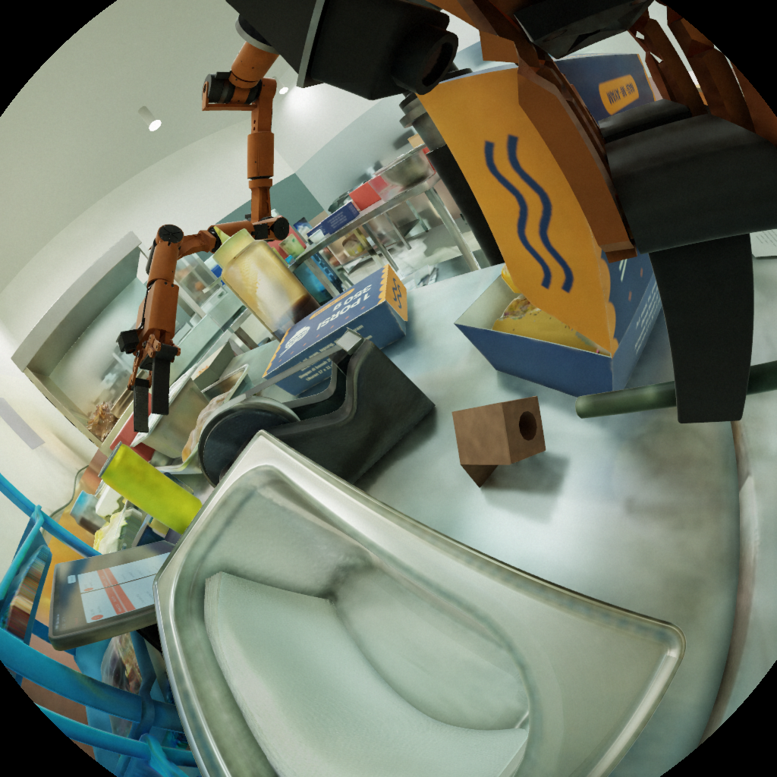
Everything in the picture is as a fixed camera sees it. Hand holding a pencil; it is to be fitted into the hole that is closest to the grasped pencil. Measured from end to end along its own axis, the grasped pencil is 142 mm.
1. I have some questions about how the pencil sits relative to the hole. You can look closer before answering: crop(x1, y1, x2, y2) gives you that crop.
crop(480, 280, 700, 500)
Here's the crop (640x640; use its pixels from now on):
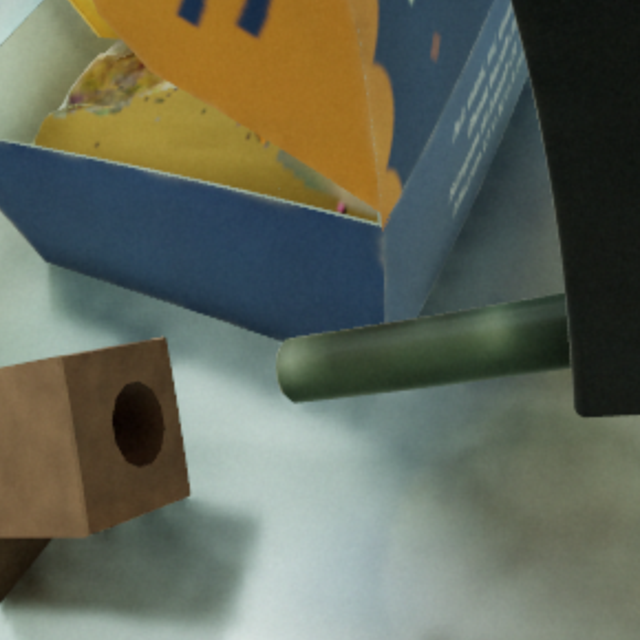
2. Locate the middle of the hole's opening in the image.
(139, 424)
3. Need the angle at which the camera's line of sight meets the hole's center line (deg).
53°
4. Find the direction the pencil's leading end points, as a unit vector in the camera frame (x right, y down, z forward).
[-0.53, 0.15, 0.83]
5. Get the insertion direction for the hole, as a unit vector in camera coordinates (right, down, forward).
[-0.47, 0.18, 0.87]
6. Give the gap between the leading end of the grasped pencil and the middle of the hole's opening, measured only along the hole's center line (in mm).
30 mm
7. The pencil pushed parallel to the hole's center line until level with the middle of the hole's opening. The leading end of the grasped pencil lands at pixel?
(112, 399)
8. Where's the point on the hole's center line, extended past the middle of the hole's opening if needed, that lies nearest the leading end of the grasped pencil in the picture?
(309, 401)
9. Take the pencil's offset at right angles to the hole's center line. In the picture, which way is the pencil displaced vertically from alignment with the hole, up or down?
Up
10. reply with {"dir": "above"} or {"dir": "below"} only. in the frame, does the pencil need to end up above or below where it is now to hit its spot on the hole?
{"dir": "below"}
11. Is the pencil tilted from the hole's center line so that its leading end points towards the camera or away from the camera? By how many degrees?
Towards, 4°
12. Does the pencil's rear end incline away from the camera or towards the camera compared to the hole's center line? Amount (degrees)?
Away, 4°
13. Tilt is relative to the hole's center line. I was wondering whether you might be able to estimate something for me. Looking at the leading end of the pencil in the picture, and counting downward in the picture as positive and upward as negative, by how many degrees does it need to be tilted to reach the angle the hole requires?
+2°
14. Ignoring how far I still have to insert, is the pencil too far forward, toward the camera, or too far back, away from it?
It's too far forward.
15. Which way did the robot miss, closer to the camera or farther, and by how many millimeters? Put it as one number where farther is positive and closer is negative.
-6 mm
